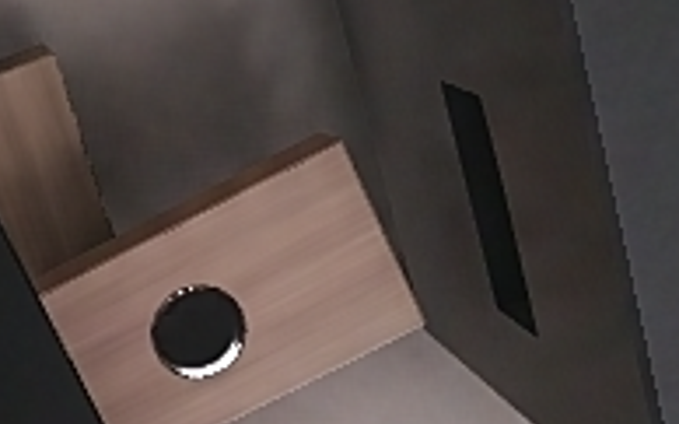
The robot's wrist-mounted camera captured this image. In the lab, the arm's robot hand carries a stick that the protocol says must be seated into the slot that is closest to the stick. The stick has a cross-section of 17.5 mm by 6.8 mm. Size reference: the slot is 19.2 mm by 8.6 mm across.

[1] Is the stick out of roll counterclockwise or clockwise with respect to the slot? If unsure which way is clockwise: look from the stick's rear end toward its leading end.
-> Counterclockwise

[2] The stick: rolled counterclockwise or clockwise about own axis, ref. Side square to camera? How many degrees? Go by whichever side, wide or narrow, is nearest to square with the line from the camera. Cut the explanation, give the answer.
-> 16° clockwise

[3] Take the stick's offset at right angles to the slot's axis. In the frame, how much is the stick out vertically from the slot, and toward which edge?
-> 1.8 mm, toward the top edge

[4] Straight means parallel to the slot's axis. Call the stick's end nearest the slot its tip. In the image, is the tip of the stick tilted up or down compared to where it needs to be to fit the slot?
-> up

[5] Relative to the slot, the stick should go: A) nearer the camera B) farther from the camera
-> A

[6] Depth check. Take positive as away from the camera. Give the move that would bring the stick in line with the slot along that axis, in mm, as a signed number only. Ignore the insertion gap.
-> -12.9

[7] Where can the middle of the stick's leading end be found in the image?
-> [374, 226]

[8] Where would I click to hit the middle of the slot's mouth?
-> [489, 209]

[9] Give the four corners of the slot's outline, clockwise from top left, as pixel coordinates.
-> [440, 80], [481, 96], [540, 340], [497, 308]

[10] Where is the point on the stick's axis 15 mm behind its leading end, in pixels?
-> [213, 308]

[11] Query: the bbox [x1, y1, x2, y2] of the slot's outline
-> [440, 80, 540, 340]

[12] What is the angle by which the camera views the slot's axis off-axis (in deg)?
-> 74

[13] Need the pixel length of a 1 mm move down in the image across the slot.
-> 13.3

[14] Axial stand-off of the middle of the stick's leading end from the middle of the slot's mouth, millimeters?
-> 5.6 mm

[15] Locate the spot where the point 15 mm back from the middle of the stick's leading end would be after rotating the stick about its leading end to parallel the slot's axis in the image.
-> [204, 286]

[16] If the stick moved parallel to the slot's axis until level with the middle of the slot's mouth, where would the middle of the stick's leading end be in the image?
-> [439, 203]
